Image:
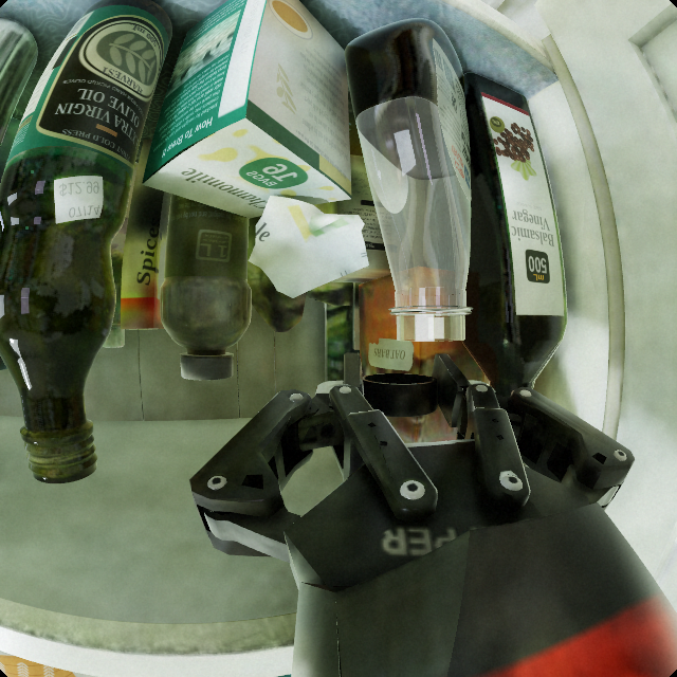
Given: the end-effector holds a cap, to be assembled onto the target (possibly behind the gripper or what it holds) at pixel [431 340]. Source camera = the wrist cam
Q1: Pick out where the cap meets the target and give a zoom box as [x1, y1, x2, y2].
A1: [310, 280, 500, 470]
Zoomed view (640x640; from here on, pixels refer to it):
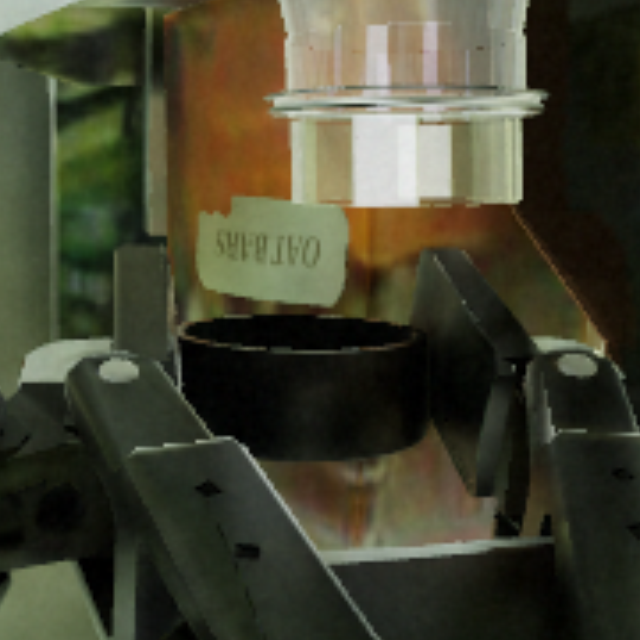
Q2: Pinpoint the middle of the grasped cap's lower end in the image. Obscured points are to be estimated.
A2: x=299, y=329
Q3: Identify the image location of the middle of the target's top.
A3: x=407, y=202
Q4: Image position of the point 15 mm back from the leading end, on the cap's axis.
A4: x=297, y=428
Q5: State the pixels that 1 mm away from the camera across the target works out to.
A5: 0.4
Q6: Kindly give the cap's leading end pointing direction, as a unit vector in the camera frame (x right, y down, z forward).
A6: [-0.01, -1.00, -0.03]
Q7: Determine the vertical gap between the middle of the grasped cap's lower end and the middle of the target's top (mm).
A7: 19 mm
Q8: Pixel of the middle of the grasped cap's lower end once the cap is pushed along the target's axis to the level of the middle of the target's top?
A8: x=300, y=202
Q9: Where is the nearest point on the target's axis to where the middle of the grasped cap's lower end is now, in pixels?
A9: x=405, y=333
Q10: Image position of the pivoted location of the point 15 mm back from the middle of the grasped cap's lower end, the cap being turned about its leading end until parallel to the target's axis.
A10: x=297, y=428
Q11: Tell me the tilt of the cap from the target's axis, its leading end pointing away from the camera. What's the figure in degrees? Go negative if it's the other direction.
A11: -0.6
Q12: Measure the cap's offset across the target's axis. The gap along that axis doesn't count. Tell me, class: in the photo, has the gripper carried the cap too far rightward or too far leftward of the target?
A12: It has carried it too far leftward.
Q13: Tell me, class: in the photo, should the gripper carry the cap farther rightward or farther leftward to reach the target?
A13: It should carry it farther rightward.
